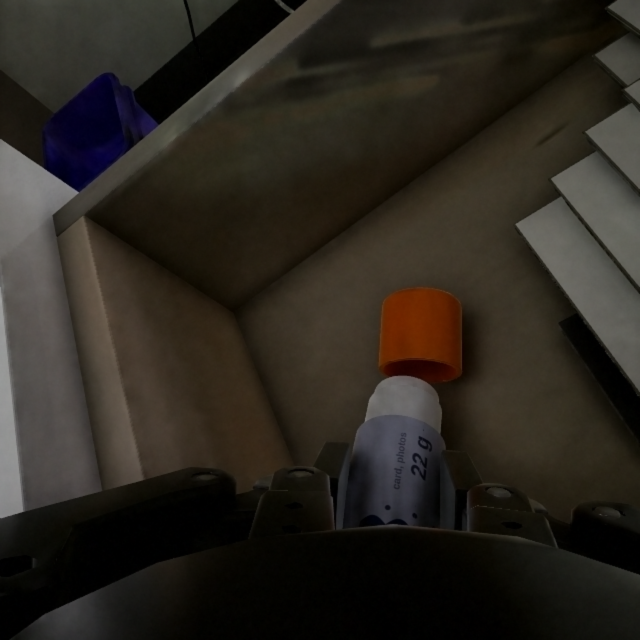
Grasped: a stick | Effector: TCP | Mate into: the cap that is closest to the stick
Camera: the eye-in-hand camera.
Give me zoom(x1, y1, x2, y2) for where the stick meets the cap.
zoom(290, 340, 550, 600)
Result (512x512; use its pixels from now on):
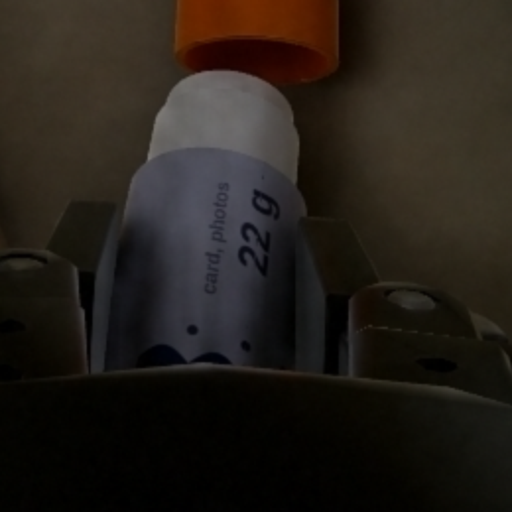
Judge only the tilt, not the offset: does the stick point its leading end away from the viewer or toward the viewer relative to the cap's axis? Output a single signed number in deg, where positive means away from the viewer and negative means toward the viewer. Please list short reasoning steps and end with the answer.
If it were straight, the stick would be seen about 75° from end-on
It's seen about 49° from end-on
Its back end leans 75 - 49 = 26° toward the viewer, so its leading end points away from the viewer
Answer: 26
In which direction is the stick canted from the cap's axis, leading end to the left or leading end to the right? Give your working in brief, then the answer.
Leading end at (228, 114)
30 mm back along its center line: (207, 270)
If it were straight, that would be at (222, 305)
The difference has a component of 14.6 px to the left
At about 6.82 px/mm, that's 14.6 / 6.82 = 2.1 mm
Its back end leans asin(2.1 / 30) = 4° that way, so its leading end points to the right
Answer: right
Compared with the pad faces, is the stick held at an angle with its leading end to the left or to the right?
right
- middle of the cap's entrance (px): (255, 62)
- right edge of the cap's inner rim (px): (330, 65)
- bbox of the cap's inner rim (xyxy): [183, 39, 329, 83]
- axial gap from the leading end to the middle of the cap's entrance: 9.1 mm
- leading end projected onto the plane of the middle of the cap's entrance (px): (230, 61)
